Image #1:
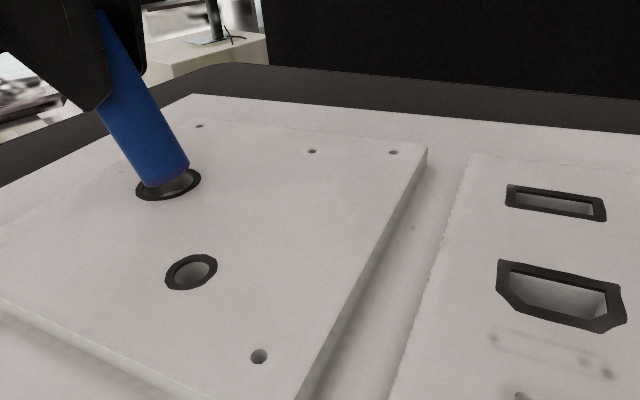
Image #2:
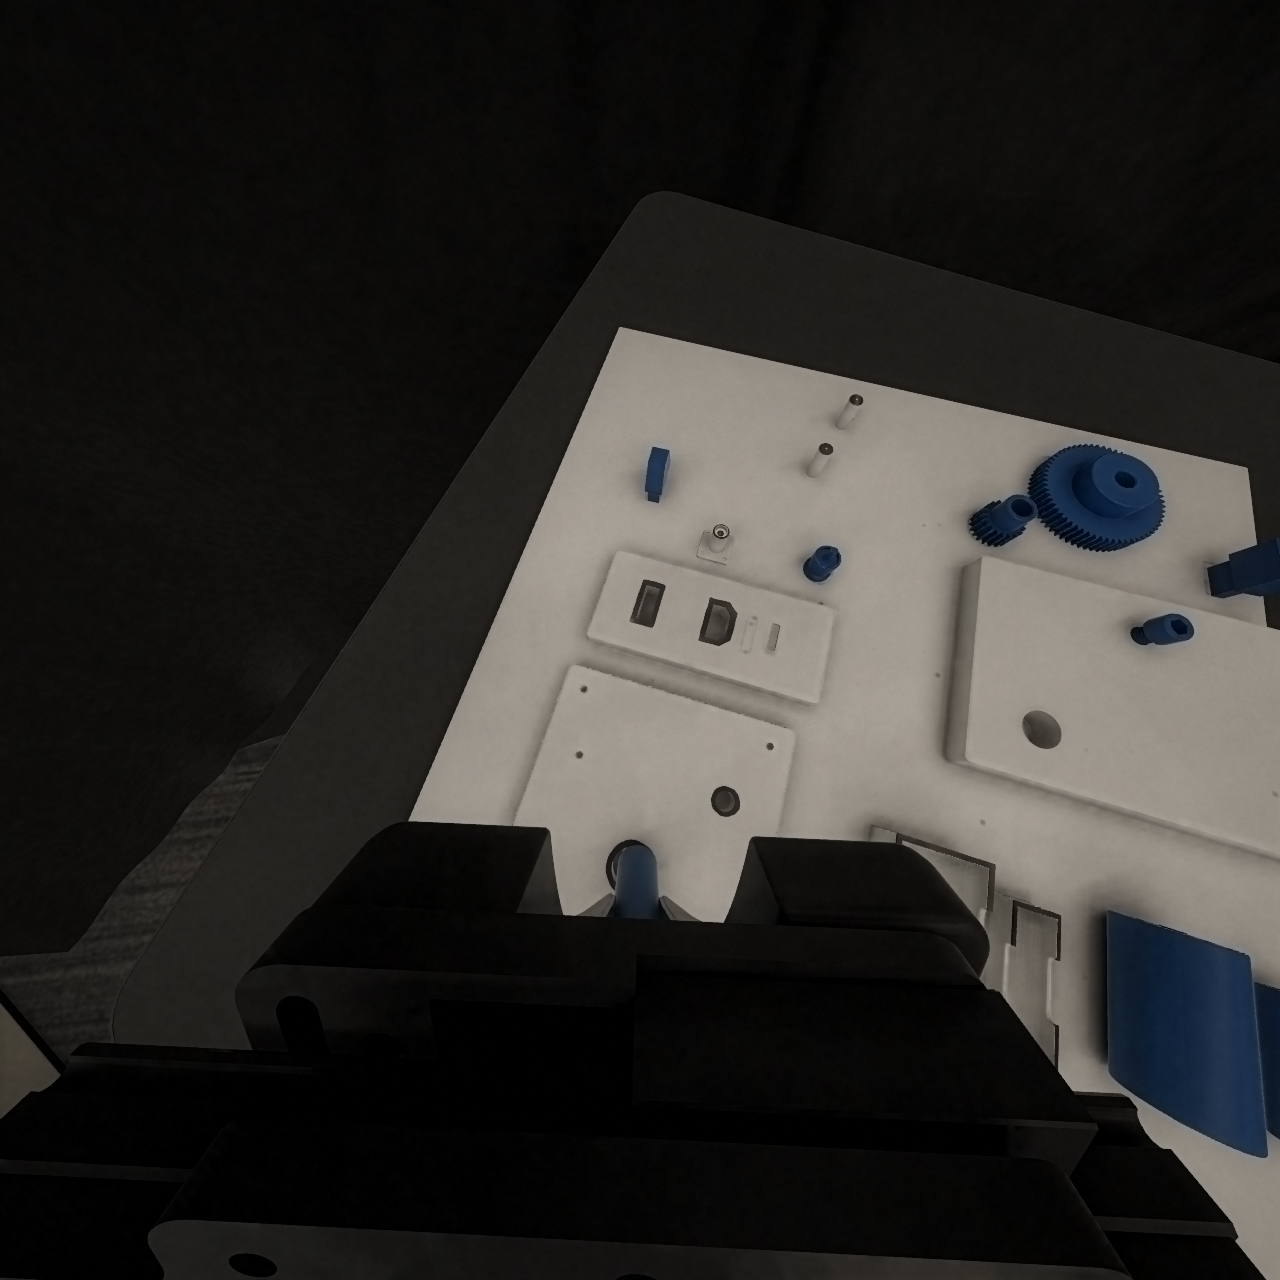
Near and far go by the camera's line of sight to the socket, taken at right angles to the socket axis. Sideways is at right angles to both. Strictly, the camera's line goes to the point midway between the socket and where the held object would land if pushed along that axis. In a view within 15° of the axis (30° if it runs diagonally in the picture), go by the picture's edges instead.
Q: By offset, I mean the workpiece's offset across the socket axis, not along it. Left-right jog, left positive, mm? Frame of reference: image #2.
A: 2.6 mm
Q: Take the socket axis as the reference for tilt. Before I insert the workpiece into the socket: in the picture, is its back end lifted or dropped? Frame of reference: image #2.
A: Dropped
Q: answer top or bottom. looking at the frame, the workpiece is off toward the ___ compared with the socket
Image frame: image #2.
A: top
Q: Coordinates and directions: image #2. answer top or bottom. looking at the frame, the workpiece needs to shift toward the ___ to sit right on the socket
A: bottom
